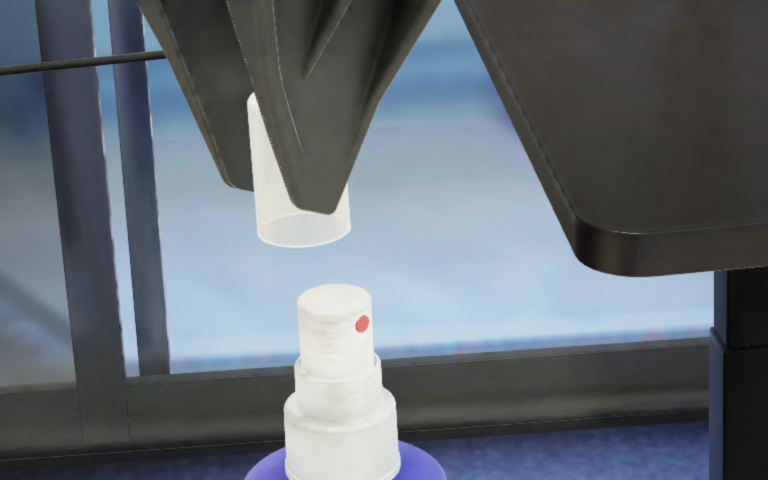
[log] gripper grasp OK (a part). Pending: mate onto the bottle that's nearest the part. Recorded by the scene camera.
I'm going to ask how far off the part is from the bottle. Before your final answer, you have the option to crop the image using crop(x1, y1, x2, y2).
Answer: crop(180, 130, 430, 380)
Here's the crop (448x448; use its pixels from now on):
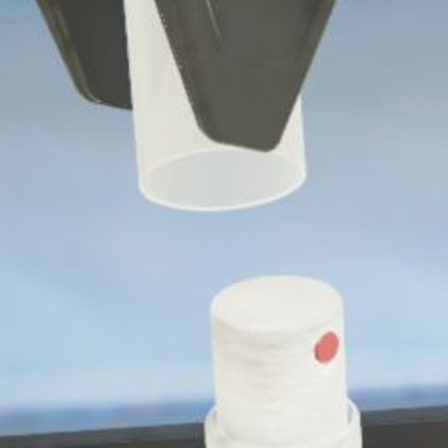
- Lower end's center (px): [222, 178]
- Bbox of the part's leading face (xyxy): [139, 147, 306, 211]
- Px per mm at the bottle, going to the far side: 3.1
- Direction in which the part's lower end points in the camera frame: [0.06, 0.92, 0.38]
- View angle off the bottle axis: 66 deg
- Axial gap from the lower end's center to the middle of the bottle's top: 13.6 mm
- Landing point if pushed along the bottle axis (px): [228, 273]
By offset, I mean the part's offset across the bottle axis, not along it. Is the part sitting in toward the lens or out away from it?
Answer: out
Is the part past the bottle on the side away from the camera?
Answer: Yes
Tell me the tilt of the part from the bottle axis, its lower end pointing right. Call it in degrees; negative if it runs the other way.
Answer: 1
